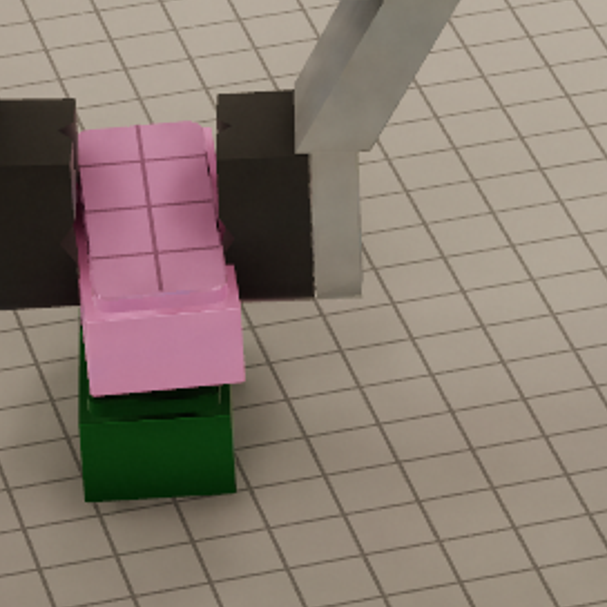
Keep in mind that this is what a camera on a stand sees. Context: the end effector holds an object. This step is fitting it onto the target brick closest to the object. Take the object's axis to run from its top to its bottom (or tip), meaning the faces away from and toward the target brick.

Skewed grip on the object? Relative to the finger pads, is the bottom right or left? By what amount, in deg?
0°
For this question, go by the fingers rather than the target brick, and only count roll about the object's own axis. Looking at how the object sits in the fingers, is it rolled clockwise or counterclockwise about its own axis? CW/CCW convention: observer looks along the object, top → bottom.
Counterclockwise
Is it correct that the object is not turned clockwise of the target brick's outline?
Yes
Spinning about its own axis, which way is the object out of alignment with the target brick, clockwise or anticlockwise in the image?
It's out anticlockwise.
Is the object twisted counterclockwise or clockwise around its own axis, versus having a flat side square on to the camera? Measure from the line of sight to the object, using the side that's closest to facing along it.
Counterclockwise
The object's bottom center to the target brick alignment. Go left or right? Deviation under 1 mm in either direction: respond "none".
none
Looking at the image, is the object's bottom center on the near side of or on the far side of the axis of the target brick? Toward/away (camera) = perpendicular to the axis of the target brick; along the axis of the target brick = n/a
Near side
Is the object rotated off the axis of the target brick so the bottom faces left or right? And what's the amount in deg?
0°
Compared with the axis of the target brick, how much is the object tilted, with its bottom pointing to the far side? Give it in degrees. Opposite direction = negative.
7
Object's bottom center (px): (154,295)
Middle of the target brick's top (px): (152,324)
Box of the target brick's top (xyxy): [85, 250, 220, 402]
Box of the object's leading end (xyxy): [68, 198, 245, 396]
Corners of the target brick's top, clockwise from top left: (86,258), (216,250), (220,394), (85,402)
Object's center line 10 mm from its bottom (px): (149,218)
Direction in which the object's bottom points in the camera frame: [0.01, 0.78, 0.63]
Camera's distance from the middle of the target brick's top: 55.0 cm
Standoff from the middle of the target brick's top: 5.2 mm
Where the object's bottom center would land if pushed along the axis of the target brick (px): (158,337)
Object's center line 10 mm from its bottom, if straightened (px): (148,211)
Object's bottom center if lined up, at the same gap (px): (148,282)
